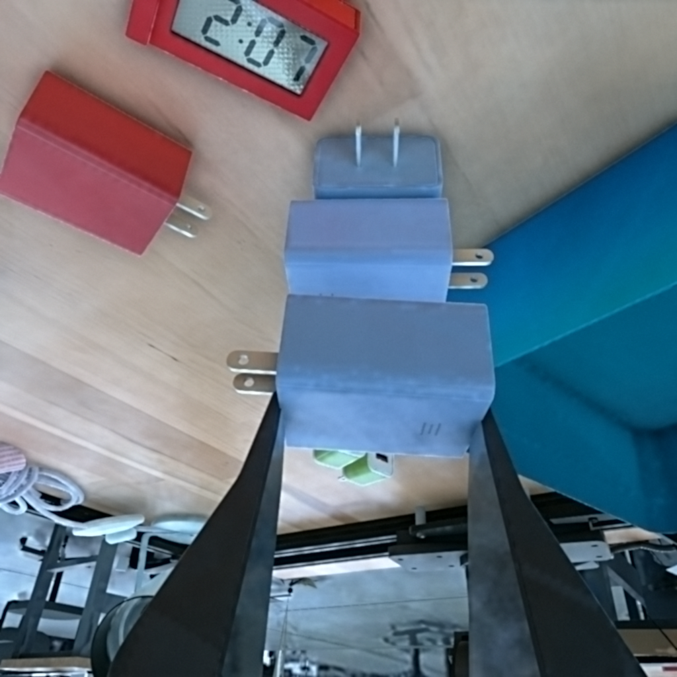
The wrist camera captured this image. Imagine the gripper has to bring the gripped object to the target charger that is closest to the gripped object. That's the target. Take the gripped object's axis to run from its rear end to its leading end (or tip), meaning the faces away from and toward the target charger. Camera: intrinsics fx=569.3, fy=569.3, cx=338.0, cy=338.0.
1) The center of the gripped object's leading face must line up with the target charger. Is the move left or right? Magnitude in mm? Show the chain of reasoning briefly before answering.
Leading end at [380, 338], target charger at [367, 300]
Gap along the axis ≈ 25.1 mm
Pushed straight on, it lands at [380, 275]
Its miss has a component of 12.4 px right
Scale that way ≈ 2.98 px/mm
Offset = 12.4 / 2.98 = 4.2 mm
Answer: 4.2 mm left
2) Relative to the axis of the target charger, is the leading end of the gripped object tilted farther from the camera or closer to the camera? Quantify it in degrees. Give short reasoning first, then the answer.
If it were straight, the gripped object would be seen about 56° from end-on
It's seen about 56° from end-on
Its rear end leans 56 - 56 = 0°
Answer: 0°
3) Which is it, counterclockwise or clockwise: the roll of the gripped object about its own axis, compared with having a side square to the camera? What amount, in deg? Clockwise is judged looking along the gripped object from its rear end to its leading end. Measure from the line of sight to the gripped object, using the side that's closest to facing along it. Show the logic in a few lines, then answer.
Across its leading end, its midline runs from [292, 333] to [469, 343]
Square to the camera, that would run from [292, 336] to [470, 340]
So it's rolled about 4° clockwise
Answer: 4° clockwise
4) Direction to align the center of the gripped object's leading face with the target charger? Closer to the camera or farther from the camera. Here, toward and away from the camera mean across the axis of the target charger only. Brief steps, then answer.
Leading end at [380, 338], target charger at [367, 300]
Gap along the axis ≈ 25.1 mm
Pushed straight on, it lands at [380, 275]
Its miss has a component of 25.9 px closer to the camera
Scale that way ≈ 1.88 px/mm
Offset = 25.9 / 1.88 = 13.8 mm
Answer: Farther
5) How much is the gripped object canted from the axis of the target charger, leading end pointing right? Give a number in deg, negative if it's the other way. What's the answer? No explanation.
1
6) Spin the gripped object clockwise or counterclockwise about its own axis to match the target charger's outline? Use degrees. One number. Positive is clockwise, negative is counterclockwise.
-4
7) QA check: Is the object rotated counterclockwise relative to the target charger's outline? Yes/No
No
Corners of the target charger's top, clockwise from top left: [282, 259], [453, 259], [440, 335], [297, 335]
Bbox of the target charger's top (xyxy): [282, 259, 453, 335]
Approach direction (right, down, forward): [0.04, -0.83, 0.56]
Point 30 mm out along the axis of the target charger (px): [366, 375]
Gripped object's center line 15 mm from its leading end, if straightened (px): [380, 381]
